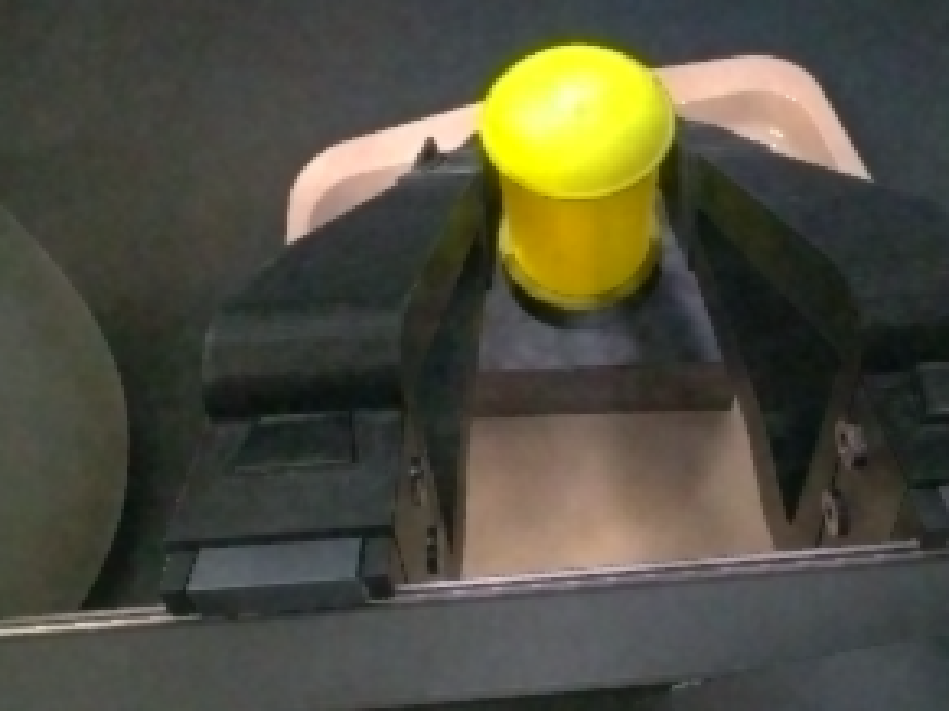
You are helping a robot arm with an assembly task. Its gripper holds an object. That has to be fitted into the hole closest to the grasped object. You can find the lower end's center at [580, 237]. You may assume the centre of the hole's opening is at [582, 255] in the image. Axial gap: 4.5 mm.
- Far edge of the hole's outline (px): [570, 190]
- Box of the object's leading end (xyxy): [500, 171, 660, 310]
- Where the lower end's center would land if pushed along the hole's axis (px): [582, 247]
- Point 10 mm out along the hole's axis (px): [577, 231]
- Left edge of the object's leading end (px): [500, 248]
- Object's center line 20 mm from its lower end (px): [578, 185]
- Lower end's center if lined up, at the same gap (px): [580, 245]
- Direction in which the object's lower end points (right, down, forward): [0.05, 0.57, 0.82]
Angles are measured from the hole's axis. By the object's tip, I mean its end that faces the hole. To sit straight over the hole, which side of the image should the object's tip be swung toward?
Right
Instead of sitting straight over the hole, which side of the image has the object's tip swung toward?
Left
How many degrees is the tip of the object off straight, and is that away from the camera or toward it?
1.9°, away from the camera
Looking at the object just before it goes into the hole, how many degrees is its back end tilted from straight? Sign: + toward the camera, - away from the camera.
+1.9°
